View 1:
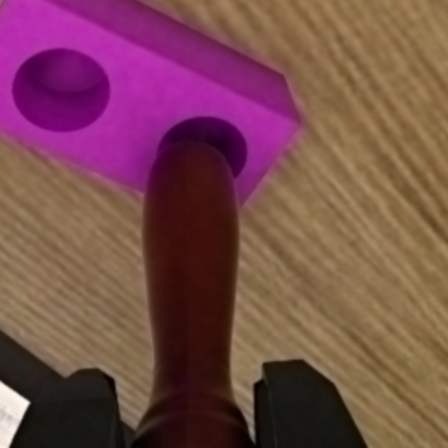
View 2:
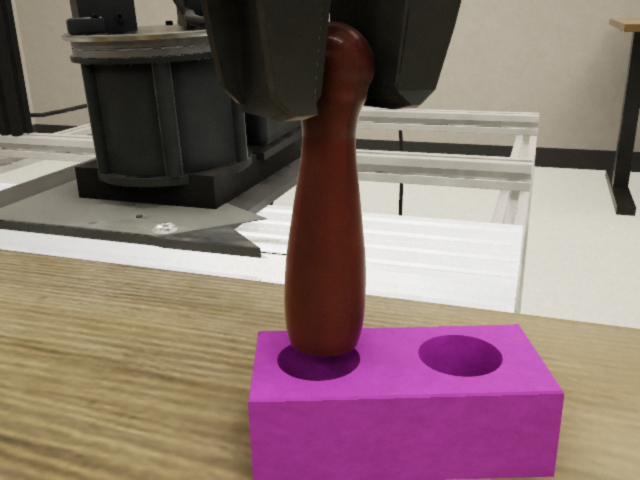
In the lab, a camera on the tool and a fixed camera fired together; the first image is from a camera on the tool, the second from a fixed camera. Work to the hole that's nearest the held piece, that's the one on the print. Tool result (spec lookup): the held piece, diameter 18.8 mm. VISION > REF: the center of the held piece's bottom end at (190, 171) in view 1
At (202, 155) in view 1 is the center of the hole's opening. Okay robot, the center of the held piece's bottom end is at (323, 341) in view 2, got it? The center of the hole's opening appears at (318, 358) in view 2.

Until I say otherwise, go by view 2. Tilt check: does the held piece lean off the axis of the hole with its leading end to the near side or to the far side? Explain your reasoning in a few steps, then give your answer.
Leading end at (323, 341)
50 mm back along its center line: (329, 130)
If it were straight, that would be at (319, 132)
The difference has a component of 1.6 px to the far side
At about 0.87 px/mm, that's 1.6 / 0.87 = 1.8 mm
Its back end leans asin(1.8 / 50) = 2° that way, so its leading end points to the near side
Final answer: Near side
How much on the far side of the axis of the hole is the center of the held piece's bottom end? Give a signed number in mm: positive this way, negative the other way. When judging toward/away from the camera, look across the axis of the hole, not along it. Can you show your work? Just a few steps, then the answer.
View 2: leading end at (323, 341), hole at (318, 358)
View 1: leading end at (190, 171), hole at (202, 155)
Let g be the gap along the axis, d the offset away from view 2's camera, and s the offset to the right in view 2
s ≈ 1.2 mm
In view 2 it looks 3.9 mm out along the axis: 0.86 g + 0.5 d = 3.9
In view 1 it looks -3.0 mm across the axis (right is positive): -0.61 d - 0.79 s = -3.0
Solving: g = 2.6 mm, d = 3.4 mm
Final answer: 3.4
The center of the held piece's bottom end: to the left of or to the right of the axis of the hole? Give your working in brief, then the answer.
Leading end at (323, 341), hole at (318, 358)
Gap along the axis ≈ 2.6 mm
Pushed straight in, it lands at (323, 351)
Its miss has a component of 5.3 px right
Scale that way ≈ 4.23 px/mm
Offset = 5.3 / 4.23 = 1.3 mm
Final answer: Right
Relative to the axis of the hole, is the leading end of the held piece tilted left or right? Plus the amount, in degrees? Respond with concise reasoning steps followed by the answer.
Leading end at (323, 341)
50 mm back along its center line: (329, 130)
If it were straight, that would be at (319, 132)
The difference has a component of 9.6 px right
At about 4.7 px/mm, that's 9.6 / 4.7 = 2.0 mm
Its back end leans asin(2.0 / 50) = 2° that way, so its leading end points left
Final answer: 2° left
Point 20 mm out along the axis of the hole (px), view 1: (210, 219)
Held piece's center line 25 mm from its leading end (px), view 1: (190, 259)
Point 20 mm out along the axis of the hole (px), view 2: (317, 279)
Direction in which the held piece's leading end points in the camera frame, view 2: [-0.02, 0.95, 0.30]
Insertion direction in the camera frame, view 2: [0.02, 0.94, 0.34]
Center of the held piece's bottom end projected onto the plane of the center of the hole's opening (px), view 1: (189, 164)
